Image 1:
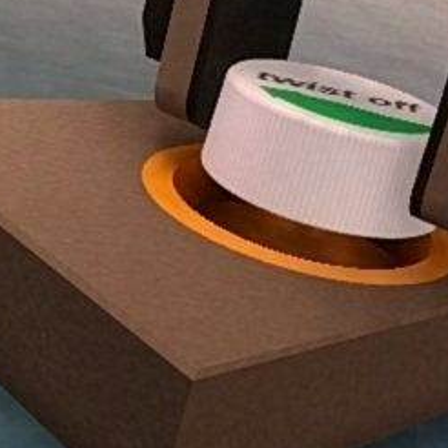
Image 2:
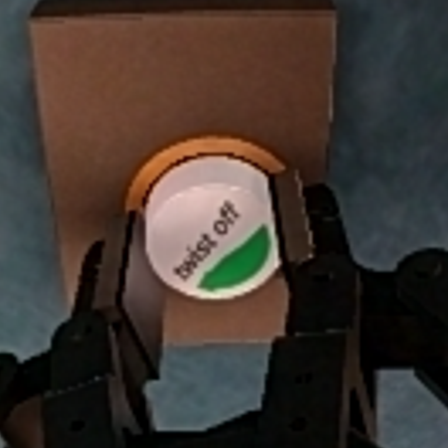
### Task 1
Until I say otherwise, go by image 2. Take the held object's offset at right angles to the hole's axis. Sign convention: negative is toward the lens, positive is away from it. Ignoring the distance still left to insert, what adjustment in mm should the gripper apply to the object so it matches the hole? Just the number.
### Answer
2
